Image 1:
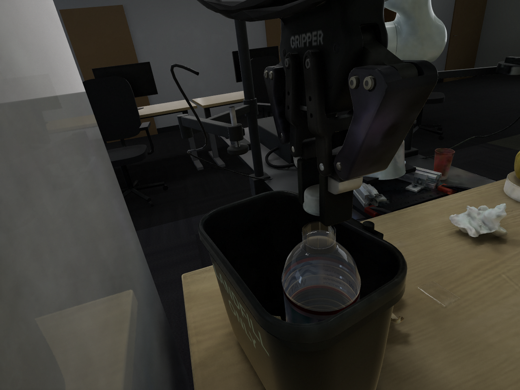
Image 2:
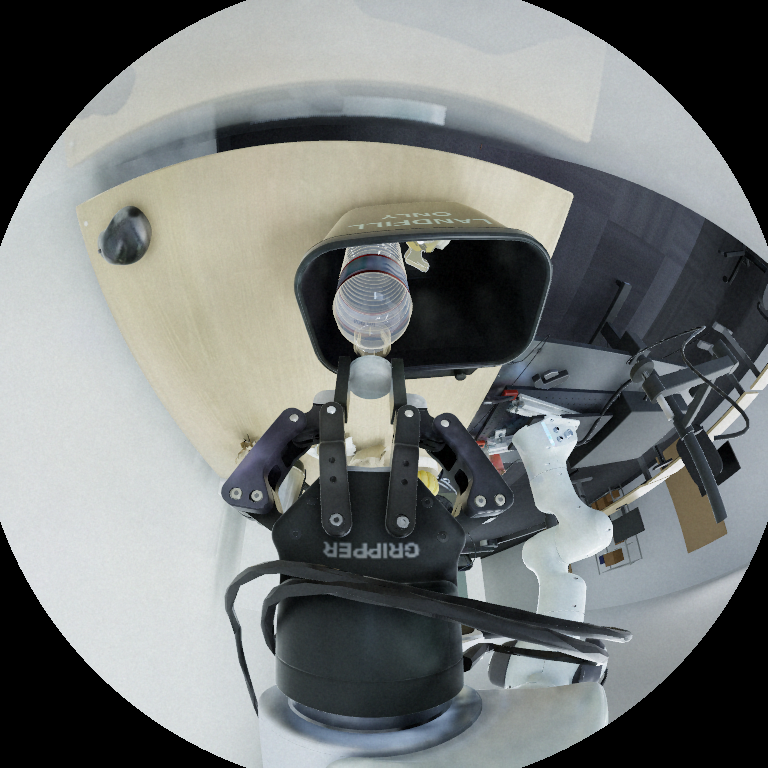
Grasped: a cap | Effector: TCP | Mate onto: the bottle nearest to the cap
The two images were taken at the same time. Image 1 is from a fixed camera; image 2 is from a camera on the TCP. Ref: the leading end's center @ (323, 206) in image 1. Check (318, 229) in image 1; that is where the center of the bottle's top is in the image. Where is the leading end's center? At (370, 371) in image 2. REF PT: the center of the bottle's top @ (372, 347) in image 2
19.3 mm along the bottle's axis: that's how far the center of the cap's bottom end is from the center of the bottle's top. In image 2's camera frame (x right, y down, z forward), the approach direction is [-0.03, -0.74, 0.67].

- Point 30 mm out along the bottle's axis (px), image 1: (317, 194)
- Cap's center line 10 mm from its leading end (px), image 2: (370, 383)
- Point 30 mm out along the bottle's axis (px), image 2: (372, 380)
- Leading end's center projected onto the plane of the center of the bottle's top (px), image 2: (370, 351)
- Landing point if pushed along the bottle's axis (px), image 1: (323, 228)
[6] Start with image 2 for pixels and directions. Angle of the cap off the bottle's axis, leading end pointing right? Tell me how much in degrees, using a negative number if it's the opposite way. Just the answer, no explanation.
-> 0
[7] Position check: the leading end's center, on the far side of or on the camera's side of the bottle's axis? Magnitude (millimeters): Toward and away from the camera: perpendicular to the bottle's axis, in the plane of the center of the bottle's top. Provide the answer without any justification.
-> Far side, 3.9 mm
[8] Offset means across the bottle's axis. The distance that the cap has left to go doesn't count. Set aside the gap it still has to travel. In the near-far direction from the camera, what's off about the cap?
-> It's too far from the camera.
